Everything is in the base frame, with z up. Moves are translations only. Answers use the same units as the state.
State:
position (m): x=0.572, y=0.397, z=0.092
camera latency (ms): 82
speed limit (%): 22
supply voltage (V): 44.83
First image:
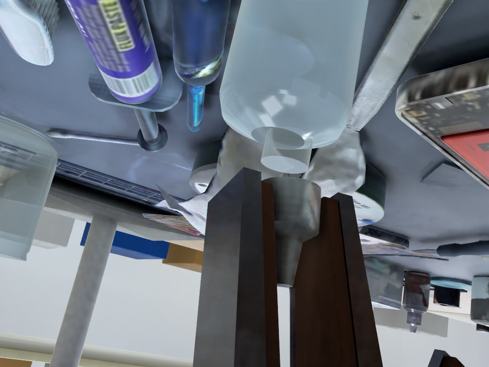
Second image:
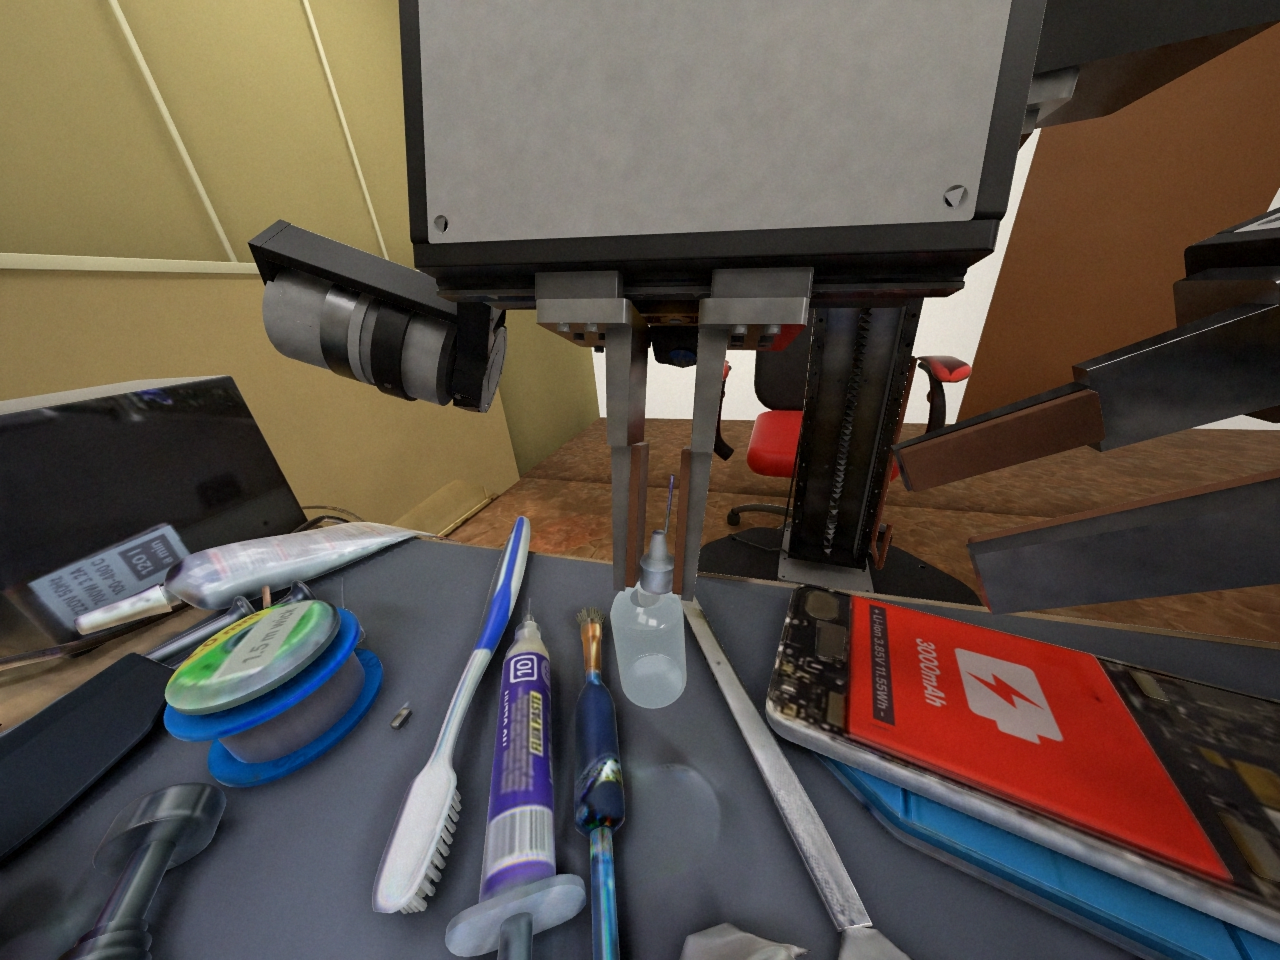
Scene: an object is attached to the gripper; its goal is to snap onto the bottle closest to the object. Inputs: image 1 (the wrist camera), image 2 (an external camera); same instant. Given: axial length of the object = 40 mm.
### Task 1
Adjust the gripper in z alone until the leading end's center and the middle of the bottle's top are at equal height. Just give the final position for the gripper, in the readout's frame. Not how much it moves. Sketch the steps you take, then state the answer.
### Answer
Now at x=0.572, y=0.397, z=0.092
Move by x=0.000, y=0.000, z=-0.003
x: 0.572 + 0.000 = 0.572
y: 0.397 + 0.000 = 0.397
z: 0.092 - 0.003 = 0.089
Answer: x=0.572, y=0.397, z=0.089
